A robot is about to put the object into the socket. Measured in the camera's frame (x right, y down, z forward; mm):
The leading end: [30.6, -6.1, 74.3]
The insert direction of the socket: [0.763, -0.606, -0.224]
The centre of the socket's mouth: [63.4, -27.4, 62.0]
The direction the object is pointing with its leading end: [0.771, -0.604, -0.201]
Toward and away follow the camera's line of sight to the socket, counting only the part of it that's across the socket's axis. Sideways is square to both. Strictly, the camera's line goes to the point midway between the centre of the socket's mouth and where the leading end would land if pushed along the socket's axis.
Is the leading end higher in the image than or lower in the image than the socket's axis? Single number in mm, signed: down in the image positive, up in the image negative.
-4.3
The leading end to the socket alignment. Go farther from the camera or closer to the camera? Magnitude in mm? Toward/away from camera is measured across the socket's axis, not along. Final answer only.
2.4 mm closer
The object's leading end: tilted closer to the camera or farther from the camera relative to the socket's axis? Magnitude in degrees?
1° farther
